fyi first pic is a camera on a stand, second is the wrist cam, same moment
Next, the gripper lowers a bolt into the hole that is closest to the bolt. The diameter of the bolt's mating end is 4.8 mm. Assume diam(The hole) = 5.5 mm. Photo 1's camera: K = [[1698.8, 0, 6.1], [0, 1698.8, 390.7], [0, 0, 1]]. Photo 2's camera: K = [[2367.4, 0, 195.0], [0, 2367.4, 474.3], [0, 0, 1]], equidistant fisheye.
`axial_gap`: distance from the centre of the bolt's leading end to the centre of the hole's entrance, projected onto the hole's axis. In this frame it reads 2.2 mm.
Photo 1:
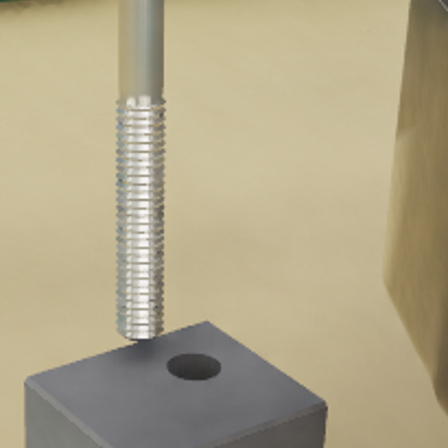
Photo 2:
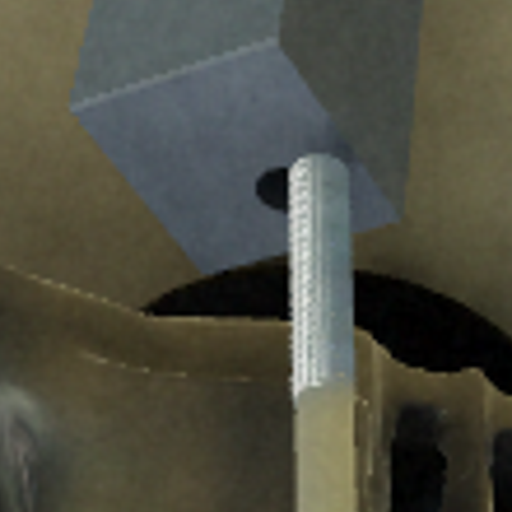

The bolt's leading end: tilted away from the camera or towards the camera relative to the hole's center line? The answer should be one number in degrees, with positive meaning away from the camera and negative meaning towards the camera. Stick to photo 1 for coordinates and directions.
-6
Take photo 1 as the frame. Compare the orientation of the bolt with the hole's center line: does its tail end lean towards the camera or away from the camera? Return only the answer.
away
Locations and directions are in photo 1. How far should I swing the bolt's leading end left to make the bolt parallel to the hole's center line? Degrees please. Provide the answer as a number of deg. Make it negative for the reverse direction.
1
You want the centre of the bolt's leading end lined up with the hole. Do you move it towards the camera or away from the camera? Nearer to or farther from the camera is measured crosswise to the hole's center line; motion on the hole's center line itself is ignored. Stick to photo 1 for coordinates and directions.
towards
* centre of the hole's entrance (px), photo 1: x=194, y=366
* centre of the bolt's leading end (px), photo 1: x=139, y=335
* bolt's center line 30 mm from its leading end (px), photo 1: x=141, y=40
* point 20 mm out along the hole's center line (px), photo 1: x=202, y=182
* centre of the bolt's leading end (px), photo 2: x=319, y=168
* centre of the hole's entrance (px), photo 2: x=287, y=190
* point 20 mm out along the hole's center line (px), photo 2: x=262, y=375
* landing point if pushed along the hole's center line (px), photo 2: x=321, y=149
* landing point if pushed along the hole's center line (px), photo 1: x=139, y=354
